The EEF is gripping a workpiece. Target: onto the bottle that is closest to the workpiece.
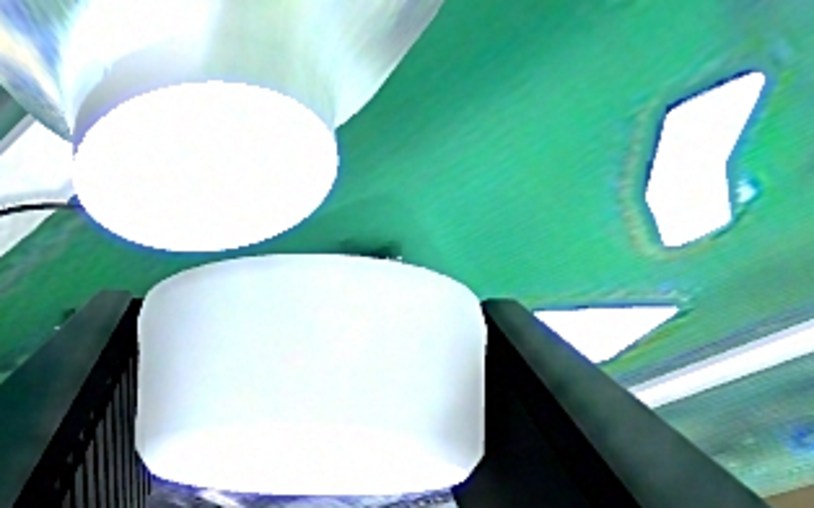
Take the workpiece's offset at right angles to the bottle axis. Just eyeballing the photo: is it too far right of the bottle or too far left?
It's too far right.
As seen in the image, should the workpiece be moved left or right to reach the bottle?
Left
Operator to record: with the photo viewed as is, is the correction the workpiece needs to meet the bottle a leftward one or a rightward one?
Leftward
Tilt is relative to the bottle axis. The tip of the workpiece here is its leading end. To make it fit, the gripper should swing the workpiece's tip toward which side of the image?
Left
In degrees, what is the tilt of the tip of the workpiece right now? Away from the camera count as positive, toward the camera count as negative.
-11°
